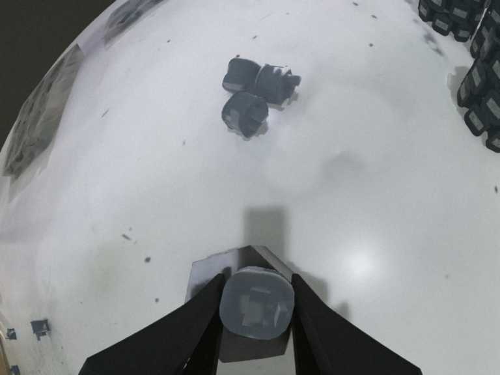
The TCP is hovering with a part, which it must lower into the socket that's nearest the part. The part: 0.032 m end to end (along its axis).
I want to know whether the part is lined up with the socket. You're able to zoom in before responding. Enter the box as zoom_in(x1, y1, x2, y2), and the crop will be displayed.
zoom_in(200, 185, 390, 375)
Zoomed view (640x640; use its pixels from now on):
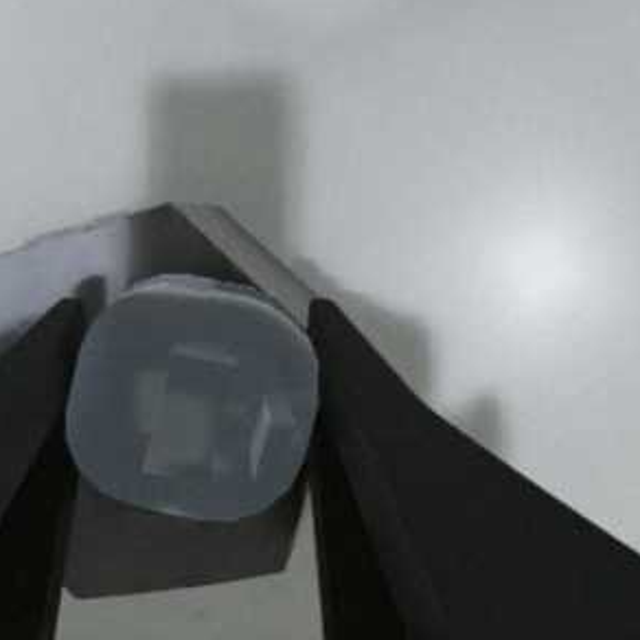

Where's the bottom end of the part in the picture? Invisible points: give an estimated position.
(197, 376)

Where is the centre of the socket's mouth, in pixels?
(118, 419)

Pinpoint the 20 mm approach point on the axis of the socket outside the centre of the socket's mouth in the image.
(68, 449)

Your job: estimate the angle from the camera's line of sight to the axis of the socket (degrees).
26°

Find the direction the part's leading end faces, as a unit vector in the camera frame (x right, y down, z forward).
[0.07, 0.25, 0.96]

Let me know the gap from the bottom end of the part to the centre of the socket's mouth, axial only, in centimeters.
0.8 cm

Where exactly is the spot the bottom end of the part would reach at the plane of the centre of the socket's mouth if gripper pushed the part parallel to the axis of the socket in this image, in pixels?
(211, 367)

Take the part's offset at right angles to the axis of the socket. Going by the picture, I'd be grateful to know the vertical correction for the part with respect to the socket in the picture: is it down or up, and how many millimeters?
Down, 10 mm

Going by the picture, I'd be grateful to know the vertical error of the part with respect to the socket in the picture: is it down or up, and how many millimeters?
Up, 10 mm

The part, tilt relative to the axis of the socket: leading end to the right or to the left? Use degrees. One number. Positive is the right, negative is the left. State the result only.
-13
